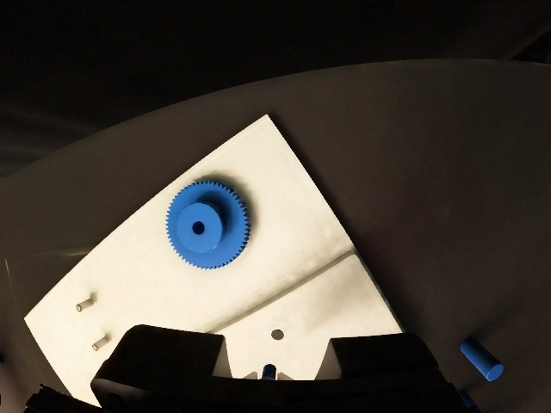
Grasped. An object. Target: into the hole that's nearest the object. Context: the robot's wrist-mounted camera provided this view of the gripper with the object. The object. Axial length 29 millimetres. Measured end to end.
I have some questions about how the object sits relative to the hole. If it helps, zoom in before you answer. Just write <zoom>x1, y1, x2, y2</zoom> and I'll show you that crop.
<zoom>250, 300, 350, 400</zoom>
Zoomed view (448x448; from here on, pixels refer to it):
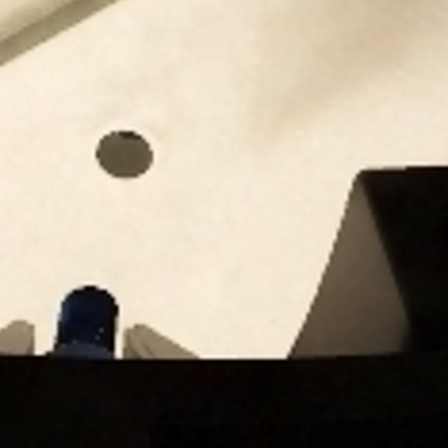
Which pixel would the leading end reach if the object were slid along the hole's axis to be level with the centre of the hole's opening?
(113,208)
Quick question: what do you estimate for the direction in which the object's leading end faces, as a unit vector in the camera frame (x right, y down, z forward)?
[0.04, 0.08, 1.00]
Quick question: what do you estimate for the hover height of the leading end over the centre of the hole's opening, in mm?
29 mm
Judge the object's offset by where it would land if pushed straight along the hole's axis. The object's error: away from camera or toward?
Away from the camera.
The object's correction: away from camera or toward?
Toward the camera.
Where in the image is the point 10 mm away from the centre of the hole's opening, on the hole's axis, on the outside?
(117,185)
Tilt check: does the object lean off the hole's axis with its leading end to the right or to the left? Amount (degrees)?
Left, 3°
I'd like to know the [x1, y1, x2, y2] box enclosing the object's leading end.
[60, 284, 118, 332]
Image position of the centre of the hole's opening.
(124,155)
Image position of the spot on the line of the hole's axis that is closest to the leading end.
(101,251)
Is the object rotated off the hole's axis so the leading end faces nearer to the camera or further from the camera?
Further
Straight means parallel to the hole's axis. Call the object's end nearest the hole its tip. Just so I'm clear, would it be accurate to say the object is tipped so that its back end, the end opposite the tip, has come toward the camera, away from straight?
Yes
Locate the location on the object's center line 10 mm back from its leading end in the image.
(85,342)
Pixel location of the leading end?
(89,308)
